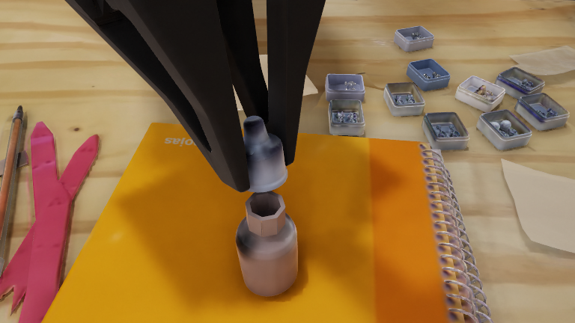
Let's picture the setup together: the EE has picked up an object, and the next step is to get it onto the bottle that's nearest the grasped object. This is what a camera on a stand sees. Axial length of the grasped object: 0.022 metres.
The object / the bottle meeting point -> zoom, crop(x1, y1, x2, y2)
crop(200, 80, 340, 220)
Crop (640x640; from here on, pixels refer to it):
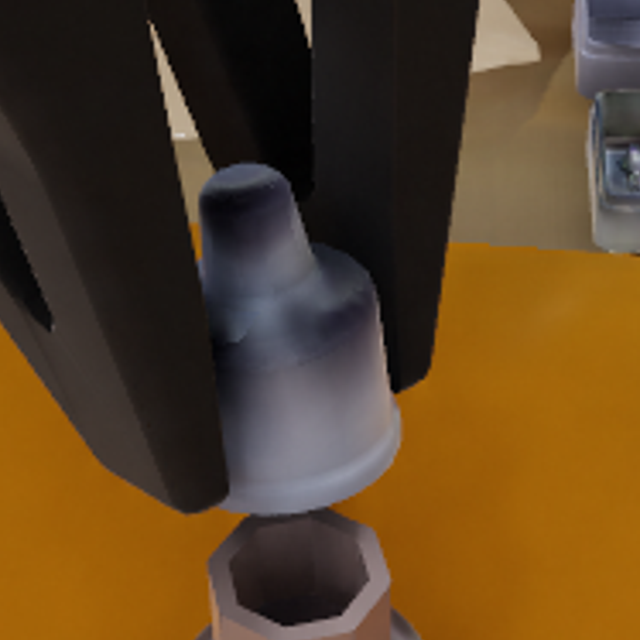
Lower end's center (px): (285, 446)
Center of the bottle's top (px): (298, 571)
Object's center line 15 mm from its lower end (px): (255, 269)
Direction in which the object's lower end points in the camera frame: [0.10, 0.82, 0.56]
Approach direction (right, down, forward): [-0.01, 0.72, 0.69]
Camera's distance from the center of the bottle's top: 13.6 cm
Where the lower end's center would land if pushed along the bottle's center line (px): (286, 462)
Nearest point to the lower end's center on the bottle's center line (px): (298, 555)
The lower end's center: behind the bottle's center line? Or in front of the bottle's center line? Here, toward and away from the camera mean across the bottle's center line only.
Behind
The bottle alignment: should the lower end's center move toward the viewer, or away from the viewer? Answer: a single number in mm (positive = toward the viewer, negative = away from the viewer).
10.5
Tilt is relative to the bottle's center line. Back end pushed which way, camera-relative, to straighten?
Toward the camera.
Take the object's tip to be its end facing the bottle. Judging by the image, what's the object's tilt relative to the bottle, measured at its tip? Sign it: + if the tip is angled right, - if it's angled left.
6°
